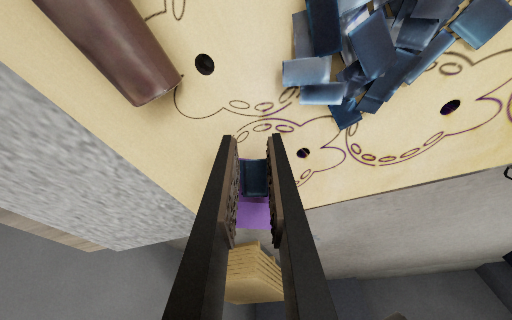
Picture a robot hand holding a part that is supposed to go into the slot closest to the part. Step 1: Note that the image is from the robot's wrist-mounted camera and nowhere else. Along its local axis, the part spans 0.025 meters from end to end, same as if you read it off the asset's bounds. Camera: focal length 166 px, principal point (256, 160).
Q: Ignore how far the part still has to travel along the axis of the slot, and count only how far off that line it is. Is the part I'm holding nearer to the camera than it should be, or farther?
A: It's nearer than it should be.
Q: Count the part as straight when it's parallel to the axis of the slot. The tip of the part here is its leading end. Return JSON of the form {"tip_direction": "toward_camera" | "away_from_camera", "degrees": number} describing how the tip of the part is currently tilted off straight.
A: {"tip_direction": "toward_camera", "degrees": 18}
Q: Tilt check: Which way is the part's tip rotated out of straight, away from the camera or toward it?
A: The tip is rotated 18° toward the camera.
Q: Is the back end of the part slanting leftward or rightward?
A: It slants leftward.
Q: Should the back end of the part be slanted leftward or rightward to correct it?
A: It should be slanted rightward.
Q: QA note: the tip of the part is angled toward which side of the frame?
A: Right
